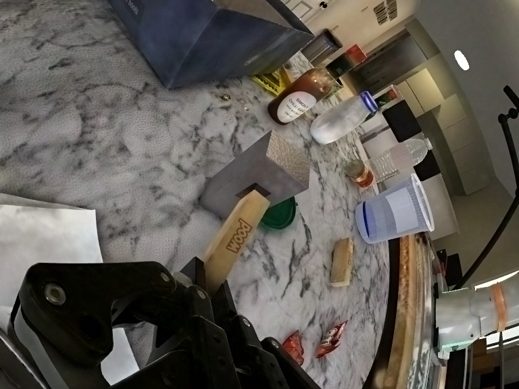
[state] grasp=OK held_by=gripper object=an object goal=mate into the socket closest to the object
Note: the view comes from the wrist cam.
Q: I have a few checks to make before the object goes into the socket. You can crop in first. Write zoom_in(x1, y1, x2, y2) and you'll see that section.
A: zoom_in(130, 150, 330, 350)
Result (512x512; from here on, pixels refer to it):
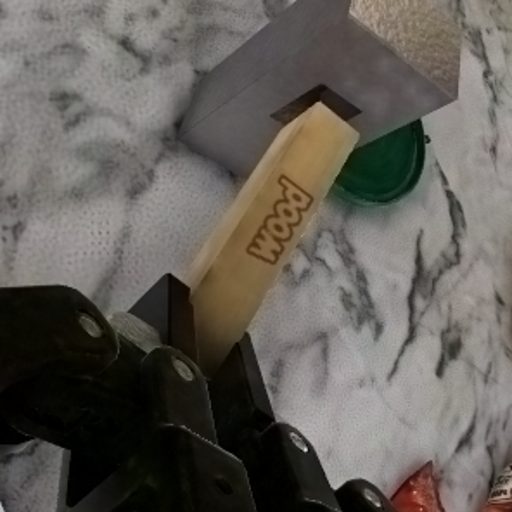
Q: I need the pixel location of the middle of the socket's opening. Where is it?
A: [314, 114]
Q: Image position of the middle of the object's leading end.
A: [319, 131]
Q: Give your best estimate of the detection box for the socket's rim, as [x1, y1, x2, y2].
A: [268, 82, 363, 141]
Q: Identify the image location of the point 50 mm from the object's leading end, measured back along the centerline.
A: [226, 279]
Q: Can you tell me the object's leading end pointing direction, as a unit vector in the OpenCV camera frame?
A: [0.45, -0.72, 0.53]
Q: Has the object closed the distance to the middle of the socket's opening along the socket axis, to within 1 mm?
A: no
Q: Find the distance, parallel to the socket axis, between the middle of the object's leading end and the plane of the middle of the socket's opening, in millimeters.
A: 16 mm
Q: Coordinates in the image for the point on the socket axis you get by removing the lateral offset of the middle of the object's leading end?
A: [303, 155]
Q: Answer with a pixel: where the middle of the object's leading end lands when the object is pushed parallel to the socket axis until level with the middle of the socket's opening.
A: [330, 87]
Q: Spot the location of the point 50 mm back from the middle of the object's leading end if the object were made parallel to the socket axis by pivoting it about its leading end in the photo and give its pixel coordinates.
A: [279, 297]
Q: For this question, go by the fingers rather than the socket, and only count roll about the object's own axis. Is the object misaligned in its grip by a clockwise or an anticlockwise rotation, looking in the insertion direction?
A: Anticlockwise
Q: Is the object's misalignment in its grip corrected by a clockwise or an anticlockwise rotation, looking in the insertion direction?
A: Clockwise
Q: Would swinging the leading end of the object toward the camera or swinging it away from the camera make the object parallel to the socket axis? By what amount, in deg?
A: away, 3 degrees
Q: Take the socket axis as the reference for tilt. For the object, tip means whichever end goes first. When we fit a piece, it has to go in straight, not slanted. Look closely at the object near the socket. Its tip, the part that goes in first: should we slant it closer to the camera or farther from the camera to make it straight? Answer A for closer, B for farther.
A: B
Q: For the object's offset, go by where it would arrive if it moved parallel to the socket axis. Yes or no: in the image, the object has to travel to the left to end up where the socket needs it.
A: Yes
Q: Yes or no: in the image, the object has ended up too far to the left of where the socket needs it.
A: No
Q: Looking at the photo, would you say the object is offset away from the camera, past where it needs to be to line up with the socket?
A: No
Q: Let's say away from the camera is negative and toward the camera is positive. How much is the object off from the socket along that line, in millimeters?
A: +15 mm
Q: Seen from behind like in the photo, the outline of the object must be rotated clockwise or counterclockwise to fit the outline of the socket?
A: clockwise
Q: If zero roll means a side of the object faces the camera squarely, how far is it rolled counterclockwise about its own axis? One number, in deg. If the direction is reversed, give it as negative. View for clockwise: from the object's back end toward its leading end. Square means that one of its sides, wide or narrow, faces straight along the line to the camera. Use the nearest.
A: -13
